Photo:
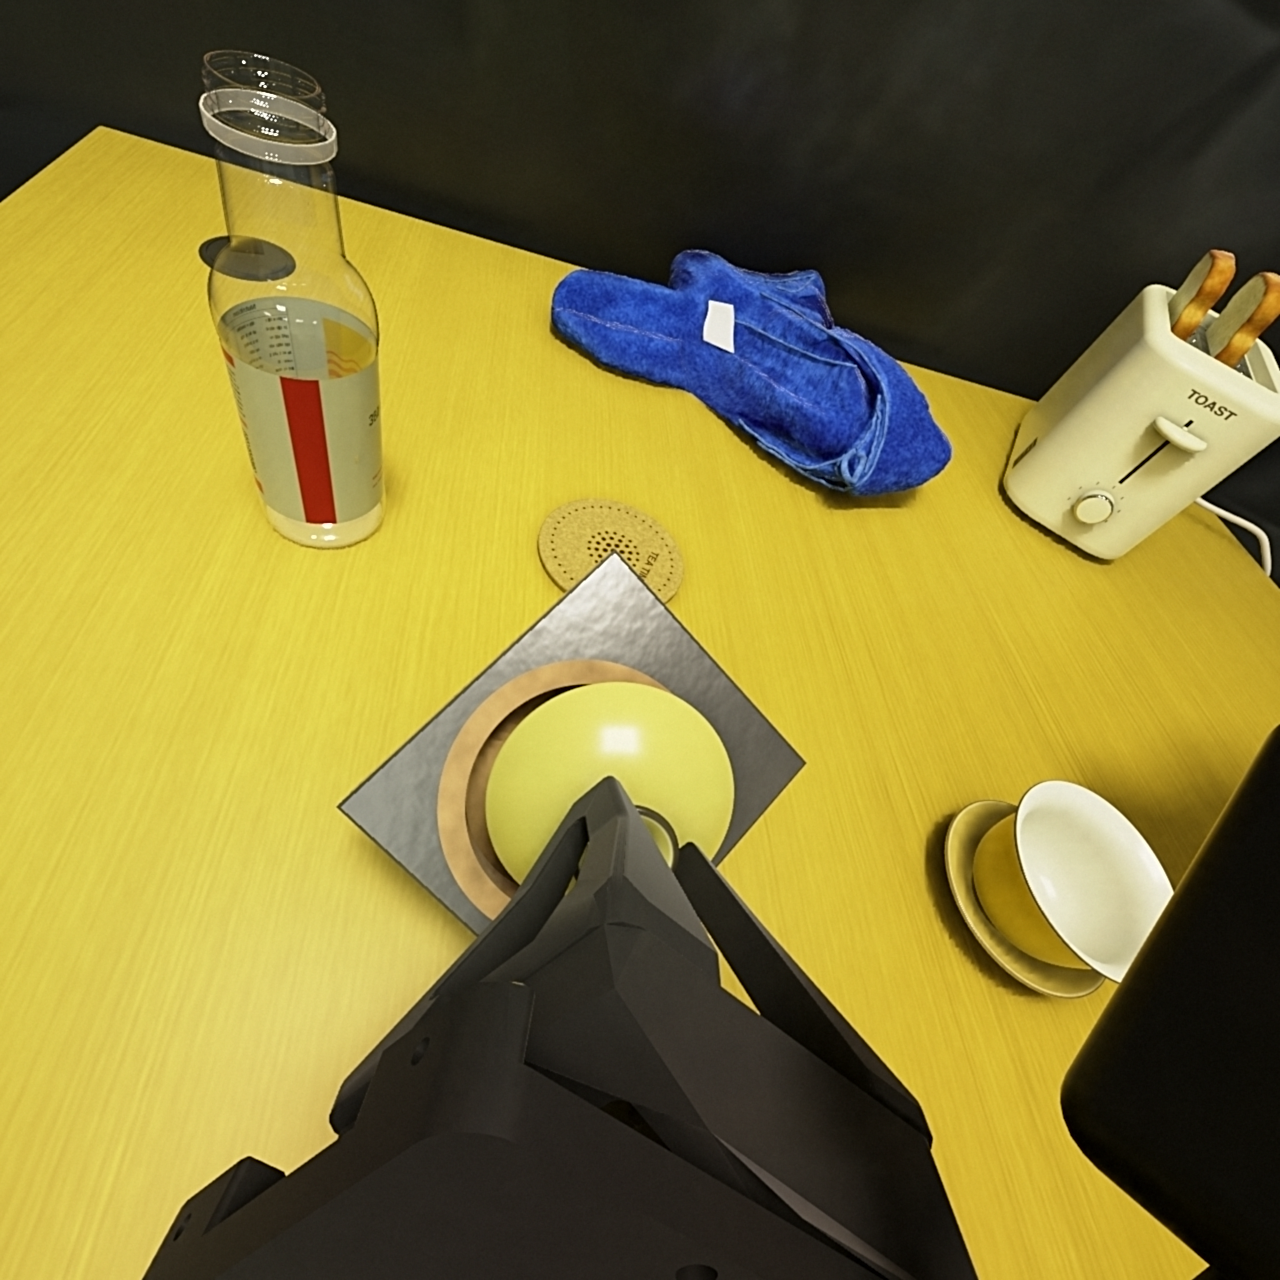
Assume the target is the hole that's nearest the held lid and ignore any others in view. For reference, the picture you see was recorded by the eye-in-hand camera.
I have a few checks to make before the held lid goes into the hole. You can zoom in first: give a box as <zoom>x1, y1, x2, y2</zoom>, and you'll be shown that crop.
<zoom>340, 550, 780, 990</zoom>
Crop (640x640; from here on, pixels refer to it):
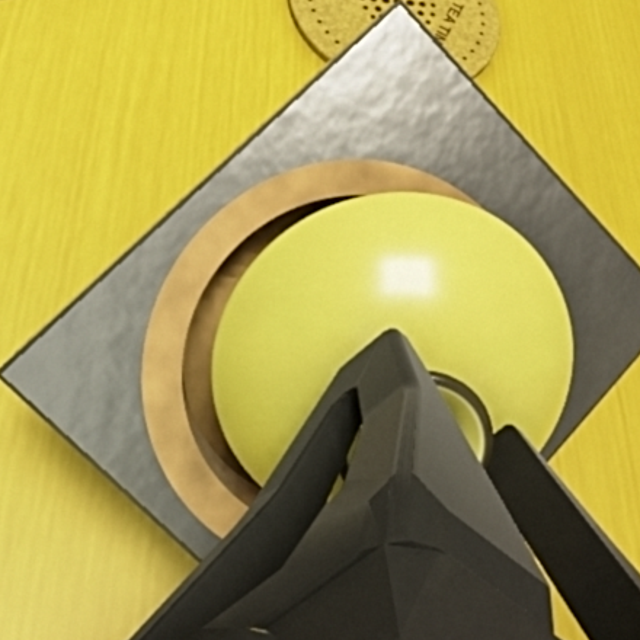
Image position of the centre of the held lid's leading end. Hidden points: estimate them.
(396, 365)
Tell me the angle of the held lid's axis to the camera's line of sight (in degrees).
26°
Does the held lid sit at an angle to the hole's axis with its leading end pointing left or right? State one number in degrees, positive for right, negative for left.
7
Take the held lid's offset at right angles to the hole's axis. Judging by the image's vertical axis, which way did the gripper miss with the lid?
Up
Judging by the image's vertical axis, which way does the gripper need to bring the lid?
Down
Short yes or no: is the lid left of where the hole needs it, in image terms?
No
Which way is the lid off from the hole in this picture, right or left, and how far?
Right, 5.0 mm
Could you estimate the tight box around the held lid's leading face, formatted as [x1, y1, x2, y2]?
[212, 190, 570, 526]
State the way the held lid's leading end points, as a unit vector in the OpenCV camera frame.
[-0.15, -0.19, 0.97]
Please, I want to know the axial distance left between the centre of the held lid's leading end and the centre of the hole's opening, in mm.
20.4 mm
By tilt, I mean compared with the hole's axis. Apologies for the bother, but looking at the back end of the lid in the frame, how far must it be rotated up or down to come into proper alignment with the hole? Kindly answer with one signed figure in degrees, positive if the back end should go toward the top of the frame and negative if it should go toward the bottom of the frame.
+14°
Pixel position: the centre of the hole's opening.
(355, 362)
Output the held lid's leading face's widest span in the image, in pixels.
362 px
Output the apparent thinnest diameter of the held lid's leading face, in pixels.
330 px
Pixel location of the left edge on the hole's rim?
(181, 373)
